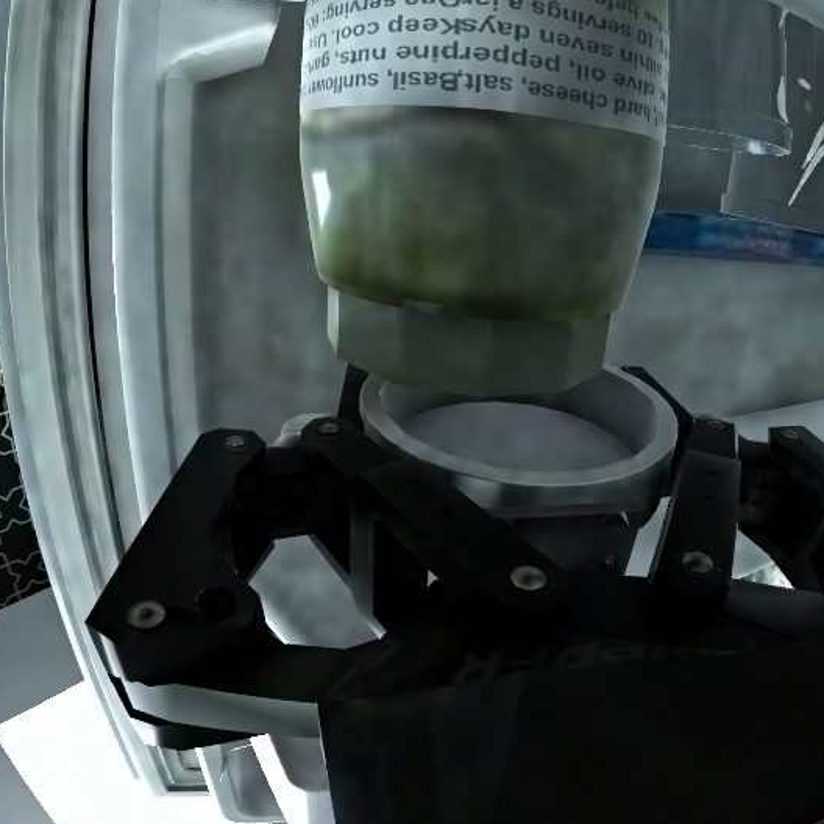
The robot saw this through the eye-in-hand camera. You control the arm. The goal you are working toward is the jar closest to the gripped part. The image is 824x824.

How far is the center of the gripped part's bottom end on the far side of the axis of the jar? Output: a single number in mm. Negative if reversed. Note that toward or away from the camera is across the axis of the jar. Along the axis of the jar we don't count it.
-11.0

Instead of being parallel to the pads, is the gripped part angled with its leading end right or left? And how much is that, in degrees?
1° right

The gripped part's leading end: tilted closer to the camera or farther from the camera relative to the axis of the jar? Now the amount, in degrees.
1° closer

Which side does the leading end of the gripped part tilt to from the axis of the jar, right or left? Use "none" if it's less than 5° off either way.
none

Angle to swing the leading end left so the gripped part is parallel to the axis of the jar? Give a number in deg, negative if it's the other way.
-1
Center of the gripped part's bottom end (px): [521, 396]
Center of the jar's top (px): [465, 342]
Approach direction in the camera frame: [0.05, -0.96, -0.29]
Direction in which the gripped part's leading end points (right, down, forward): [0.03, -0.95, -0.30]
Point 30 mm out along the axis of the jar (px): [453, 449]
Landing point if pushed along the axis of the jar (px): [525, 365]
